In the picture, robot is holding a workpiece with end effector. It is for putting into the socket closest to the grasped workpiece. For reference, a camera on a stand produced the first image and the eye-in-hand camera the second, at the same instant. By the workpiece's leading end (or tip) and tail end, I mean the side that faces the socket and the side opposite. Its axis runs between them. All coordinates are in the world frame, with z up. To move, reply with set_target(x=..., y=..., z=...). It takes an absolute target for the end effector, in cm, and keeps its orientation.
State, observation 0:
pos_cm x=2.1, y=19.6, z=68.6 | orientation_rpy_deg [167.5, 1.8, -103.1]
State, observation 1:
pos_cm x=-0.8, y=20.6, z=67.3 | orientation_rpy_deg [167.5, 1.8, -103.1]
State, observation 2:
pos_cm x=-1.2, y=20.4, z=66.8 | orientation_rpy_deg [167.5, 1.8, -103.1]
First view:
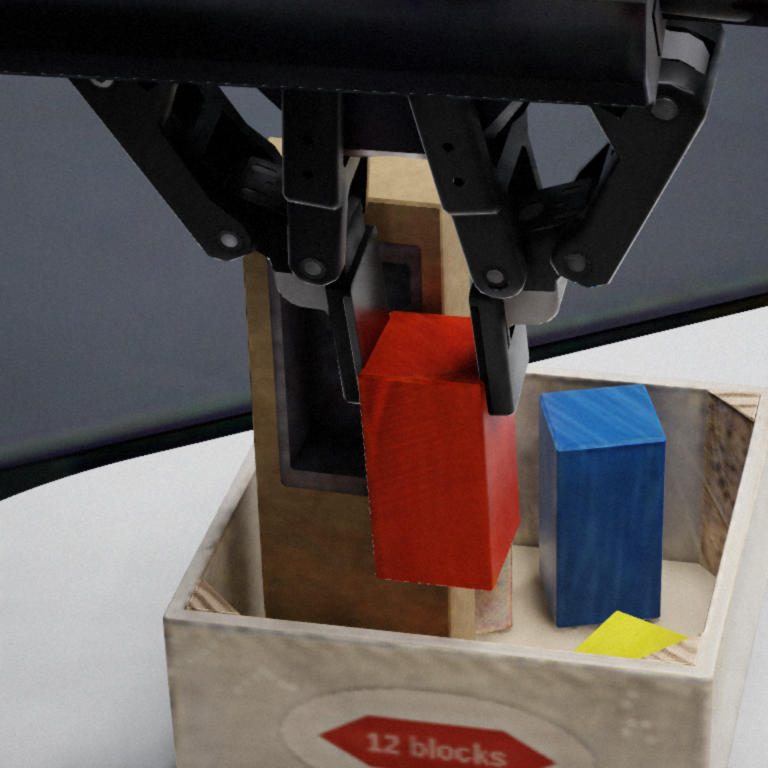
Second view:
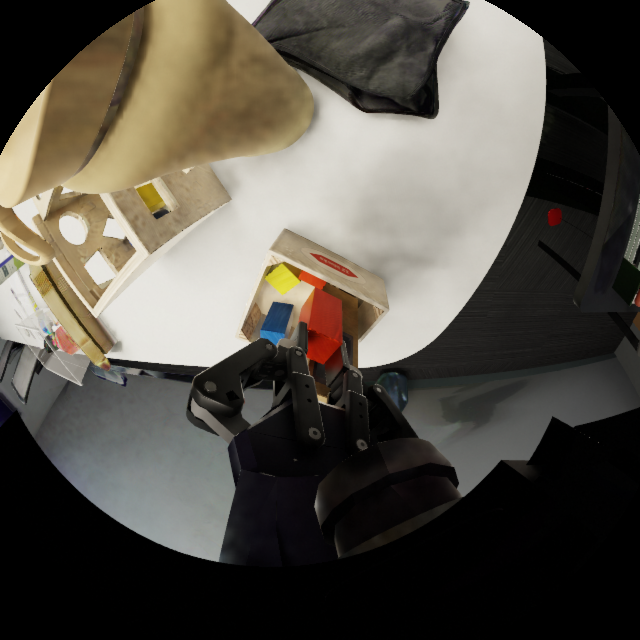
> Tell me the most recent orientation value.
[167.5, 1.8, -103.1]
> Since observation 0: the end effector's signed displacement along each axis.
x=-3.3, y=0.8, z=-1.8
